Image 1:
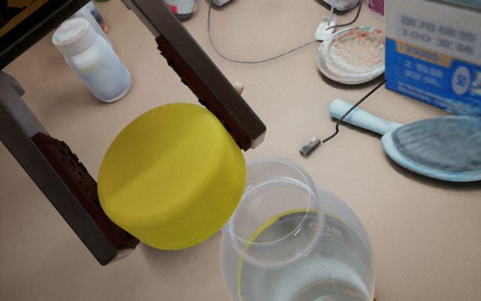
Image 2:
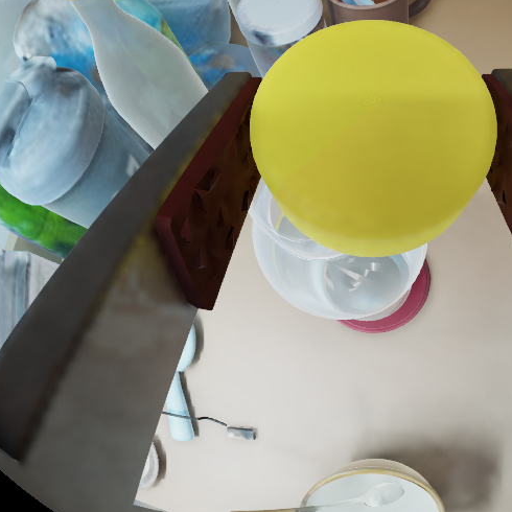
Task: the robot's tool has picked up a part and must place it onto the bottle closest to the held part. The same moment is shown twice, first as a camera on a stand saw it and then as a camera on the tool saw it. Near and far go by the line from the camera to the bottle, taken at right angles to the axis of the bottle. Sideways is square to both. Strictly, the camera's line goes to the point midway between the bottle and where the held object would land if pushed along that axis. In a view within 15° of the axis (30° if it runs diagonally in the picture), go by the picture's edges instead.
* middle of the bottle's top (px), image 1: (264, 200)
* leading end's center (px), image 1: (184, 185)
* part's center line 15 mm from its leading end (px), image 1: (158, 161)
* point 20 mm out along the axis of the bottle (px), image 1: (248, 171)
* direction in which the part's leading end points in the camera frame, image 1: [0.37, 0.51, 0.78]
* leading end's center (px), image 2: (372, 152)
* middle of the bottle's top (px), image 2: (308, 180)
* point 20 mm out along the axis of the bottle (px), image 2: (290, 146)
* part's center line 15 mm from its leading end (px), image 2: (374, 112)
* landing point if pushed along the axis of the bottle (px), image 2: (378, 198)
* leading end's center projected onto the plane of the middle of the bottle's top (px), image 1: (214, 221)
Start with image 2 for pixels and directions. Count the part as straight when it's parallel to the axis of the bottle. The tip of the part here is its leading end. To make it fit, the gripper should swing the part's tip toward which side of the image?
Right
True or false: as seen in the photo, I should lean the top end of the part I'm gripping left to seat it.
True
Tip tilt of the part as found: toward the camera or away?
As found, the tip is tilted 3° away from the camera.
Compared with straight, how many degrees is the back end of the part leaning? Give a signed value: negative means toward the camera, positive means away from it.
-3°
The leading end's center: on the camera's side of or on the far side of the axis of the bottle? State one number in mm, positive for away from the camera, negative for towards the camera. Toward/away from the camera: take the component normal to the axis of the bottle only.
-11.5
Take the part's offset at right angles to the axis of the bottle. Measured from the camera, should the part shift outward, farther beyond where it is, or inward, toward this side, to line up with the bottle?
Outward
